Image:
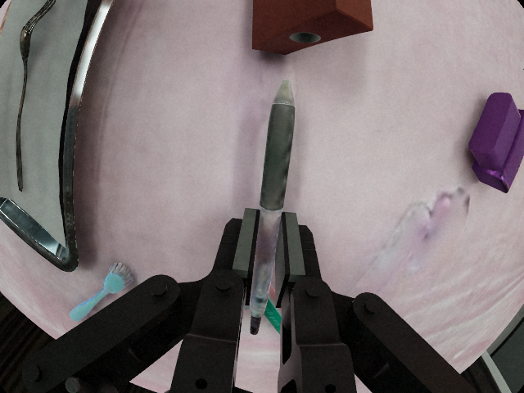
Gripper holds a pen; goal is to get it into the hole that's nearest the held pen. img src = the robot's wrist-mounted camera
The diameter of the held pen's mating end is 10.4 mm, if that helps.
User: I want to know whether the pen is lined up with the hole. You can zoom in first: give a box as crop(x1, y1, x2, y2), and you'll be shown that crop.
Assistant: crop(210, 0, 380, 170)
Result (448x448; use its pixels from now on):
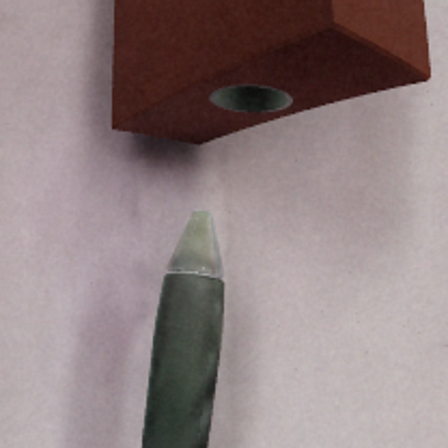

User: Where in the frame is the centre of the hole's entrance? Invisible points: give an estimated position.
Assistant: [251, 99]

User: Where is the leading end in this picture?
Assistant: [202, 211]

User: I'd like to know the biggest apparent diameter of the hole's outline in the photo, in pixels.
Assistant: 73 px

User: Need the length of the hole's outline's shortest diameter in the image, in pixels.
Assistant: 24 px

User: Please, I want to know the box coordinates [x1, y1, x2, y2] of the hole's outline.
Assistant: [214, 86, 287, 111]

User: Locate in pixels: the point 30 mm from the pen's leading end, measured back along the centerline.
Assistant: [180, 403]

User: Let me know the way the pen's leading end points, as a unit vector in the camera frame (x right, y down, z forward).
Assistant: [0.10, -0.94, -0.33]

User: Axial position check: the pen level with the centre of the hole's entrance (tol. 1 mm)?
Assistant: no

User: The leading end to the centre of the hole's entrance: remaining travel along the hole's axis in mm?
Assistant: 19.1 mm

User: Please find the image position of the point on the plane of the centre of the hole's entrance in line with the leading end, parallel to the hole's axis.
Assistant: [202, 97]
